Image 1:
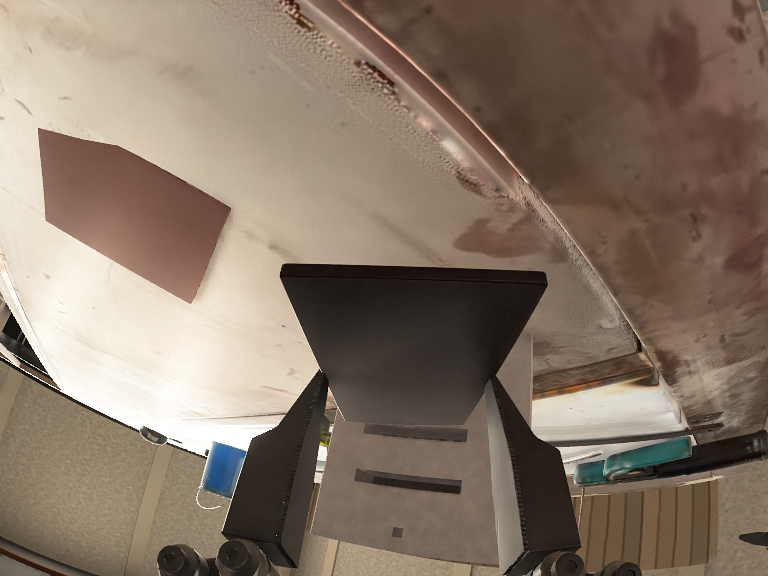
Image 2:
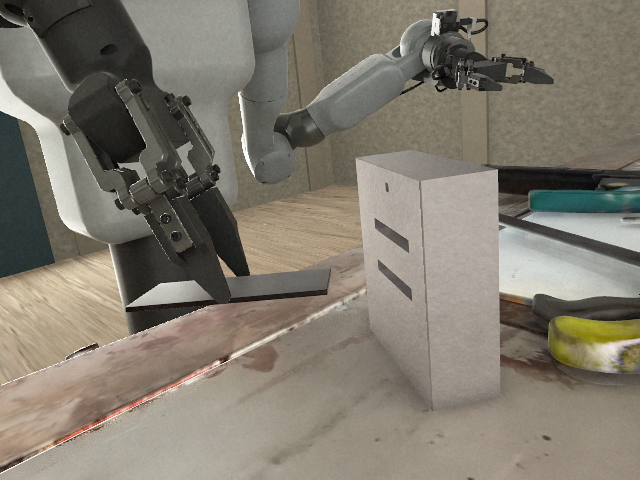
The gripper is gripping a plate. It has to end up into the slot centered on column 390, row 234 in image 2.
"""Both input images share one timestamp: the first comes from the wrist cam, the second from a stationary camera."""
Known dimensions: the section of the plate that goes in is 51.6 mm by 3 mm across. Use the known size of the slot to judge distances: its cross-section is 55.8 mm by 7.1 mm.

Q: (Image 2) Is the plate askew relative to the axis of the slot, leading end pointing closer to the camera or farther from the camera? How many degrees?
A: 15° closer
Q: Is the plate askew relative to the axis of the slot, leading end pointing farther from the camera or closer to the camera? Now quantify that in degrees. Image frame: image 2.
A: 15° closer
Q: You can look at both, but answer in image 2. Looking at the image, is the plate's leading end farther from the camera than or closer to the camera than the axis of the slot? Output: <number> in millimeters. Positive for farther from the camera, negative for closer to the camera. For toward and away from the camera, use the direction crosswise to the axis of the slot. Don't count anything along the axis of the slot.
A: 12
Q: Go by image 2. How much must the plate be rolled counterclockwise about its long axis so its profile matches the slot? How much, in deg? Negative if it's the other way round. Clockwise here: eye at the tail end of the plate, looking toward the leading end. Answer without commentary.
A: -7
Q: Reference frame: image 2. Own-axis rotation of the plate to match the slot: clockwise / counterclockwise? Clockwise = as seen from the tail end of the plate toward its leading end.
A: clockwise
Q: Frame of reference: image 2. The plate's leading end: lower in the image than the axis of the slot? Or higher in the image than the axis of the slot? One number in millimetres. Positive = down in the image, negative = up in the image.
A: 20
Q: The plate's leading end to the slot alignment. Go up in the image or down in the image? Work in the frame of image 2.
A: up
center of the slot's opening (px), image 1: (406, 481)
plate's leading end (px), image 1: (404, 421)
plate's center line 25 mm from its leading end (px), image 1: (405, 405)
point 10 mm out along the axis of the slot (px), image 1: (401, 479)
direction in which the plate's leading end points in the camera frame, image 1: [0.03, 0.55, 0.83]
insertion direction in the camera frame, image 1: [0.29, 0.56, 0.78]
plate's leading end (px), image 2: (329, 280)
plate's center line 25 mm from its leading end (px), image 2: (286, 284)
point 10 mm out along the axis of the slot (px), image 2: (373, 236)
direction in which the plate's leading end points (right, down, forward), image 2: [0.99, -0.10, -0.08]
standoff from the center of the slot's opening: 37 mm
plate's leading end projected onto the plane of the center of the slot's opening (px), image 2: (390, 269)
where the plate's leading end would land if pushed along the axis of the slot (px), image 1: (421, 440)
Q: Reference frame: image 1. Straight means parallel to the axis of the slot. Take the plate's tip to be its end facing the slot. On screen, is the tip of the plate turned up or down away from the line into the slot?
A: up
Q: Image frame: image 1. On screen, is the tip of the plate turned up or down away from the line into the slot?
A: up
